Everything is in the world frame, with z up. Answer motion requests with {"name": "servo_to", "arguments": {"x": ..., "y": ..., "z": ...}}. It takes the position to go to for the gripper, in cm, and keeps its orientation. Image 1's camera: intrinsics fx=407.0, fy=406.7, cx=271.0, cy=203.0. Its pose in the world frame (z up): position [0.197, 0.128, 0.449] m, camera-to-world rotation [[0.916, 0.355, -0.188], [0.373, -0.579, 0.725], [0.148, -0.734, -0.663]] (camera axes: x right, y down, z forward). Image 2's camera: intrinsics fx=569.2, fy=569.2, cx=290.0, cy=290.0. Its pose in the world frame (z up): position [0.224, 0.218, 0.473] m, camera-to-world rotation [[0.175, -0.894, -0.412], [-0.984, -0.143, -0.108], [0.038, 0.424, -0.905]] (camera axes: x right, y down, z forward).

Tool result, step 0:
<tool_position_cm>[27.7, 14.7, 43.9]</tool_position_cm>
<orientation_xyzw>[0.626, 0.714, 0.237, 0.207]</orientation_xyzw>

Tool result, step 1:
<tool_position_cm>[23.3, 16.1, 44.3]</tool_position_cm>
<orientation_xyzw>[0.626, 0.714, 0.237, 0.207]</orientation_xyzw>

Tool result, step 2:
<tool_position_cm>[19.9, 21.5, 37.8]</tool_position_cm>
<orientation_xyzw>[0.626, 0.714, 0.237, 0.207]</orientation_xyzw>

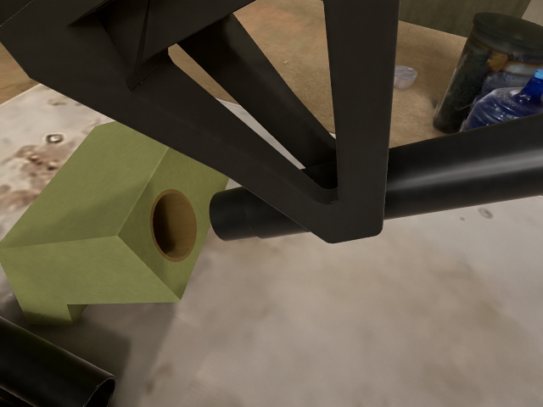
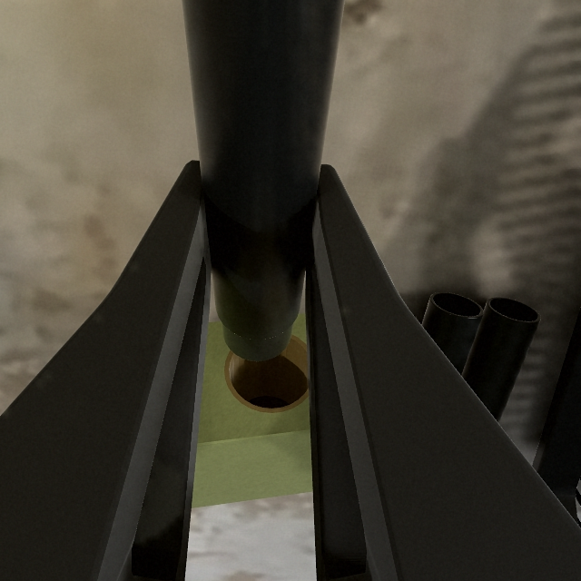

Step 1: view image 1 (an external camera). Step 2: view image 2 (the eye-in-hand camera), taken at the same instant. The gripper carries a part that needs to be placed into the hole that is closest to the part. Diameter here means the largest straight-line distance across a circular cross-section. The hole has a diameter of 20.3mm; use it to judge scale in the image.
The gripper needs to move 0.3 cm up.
{"name": "servo_to", "arguments": {"x": 19.9, "y": 21.5, "z": 38.1}}
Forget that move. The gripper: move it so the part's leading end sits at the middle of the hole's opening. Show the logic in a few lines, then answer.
Now at [19.9, 21.5, 37.8]
Move by [-1.4, -0.5, -0.6]
x: 19.9 - 1.4 = 18.5
y: 21.5 - 0.5 = 21.0
z: 37.8 - 0.6 = 37.2
So: {"name": "servo_to", "arguments": {"x": 18.5, "y": 21.0, "z": 37.2}}
